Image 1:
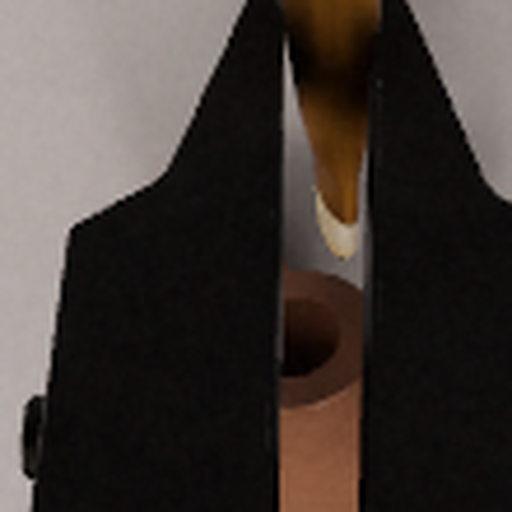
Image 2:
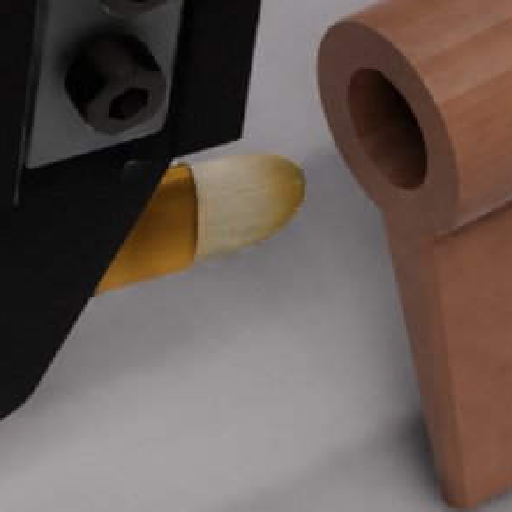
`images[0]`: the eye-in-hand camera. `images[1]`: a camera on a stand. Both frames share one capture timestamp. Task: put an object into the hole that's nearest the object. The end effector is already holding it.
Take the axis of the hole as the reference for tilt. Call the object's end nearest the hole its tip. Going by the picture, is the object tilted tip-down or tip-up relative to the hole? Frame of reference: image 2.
tip-down

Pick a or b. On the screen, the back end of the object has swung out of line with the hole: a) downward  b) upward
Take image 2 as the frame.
b

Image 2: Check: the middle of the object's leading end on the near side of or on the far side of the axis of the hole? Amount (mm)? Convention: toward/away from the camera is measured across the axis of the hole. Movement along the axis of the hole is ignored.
Far side, 8.8 mm

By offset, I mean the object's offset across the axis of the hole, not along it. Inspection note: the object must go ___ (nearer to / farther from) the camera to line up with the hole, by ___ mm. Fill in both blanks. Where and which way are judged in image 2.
Nearer to, 8.8 mm

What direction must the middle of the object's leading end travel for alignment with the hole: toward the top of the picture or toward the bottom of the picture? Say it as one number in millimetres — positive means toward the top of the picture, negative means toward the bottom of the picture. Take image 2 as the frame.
0.9
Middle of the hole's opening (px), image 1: (292, 337)
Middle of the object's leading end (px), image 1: (338, 248)
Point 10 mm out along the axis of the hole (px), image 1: (272, 266)
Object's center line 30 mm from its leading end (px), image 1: (331, 33)
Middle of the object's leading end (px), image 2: (308, 183)
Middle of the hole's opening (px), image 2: (387, 128)
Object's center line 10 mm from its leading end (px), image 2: (176, 218)
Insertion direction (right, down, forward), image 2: [0.77, -0.39, 0.50]
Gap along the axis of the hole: 2.5 mm
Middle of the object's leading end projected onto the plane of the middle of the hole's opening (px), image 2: (338, 168)
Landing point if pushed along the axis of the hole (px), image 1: (342, 265)

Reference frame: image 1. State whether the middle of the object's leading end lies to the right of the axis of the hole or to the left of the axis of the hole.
Right
